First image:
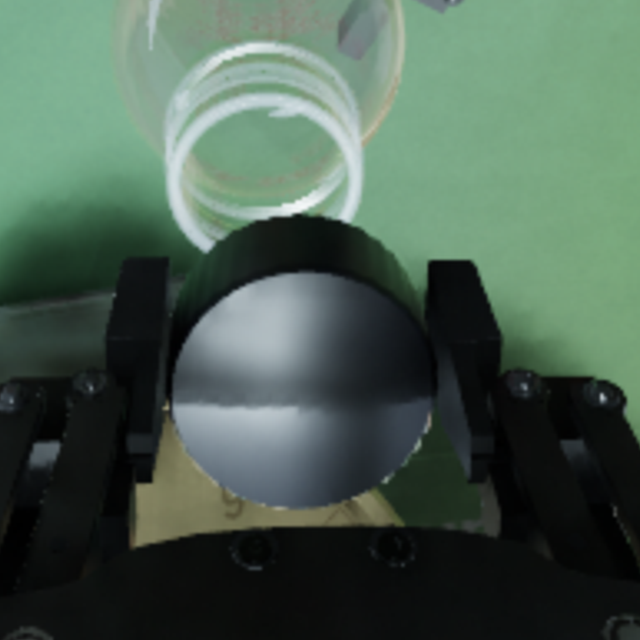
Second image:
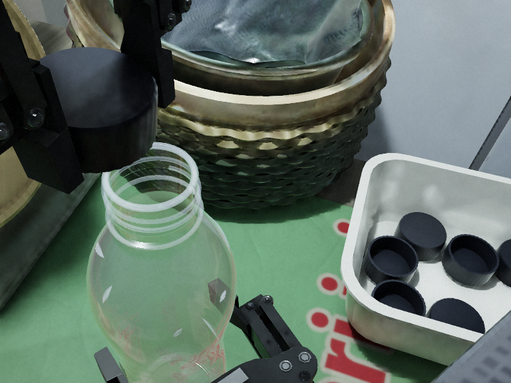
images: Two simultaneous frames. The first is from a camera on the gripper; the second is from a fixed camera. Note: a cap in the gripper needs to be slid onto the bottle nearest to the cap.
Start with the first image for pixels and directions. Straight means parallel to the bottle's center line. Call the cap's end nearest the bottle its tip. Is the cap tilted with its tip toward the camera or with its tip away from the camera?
It's tilted 6° with its tip away from the camera.
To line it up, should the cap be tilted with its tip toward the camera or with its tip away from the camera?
Tilt it 6° with its tip toward the camera.
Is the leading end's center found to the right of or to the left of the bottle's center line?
Right
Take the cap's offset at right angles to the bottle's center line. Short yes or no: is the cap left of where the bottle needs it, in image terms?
No
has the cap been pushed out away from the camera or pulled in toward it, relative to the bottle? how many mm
pushed out away from the camera, 17 mm
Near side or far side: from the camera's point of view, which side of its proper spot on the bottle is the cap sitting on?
Far side
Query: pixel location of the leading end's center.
(297, 330)
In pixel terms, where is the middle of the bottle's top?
(265, 186)
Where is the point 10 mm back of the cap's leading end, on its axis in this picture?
(300, 364)
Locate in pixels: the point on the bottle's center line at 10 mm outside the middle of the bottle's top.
(267, 216)
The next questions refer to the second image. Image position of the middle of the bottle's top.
(150, 172)
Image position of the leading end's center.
(94, 127)
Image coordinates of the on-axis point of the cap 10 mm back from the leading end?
(92, 104)
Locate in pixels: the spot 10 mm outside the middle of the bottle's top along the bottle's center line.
(147, 151)
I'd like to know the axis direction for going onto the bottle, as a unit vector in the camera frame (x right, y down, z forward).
[-0.07, 0.68, 0.73]
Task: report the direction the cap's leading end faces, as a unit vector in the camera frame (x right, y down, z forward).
[-0.17, 0.64, 0.75]
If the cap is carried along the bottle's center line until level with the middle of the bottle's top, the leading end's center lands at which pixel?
(102, 164)
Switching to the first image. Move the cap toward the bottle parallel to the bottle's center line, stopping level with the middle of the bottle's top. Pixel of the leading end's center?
(292, 272)
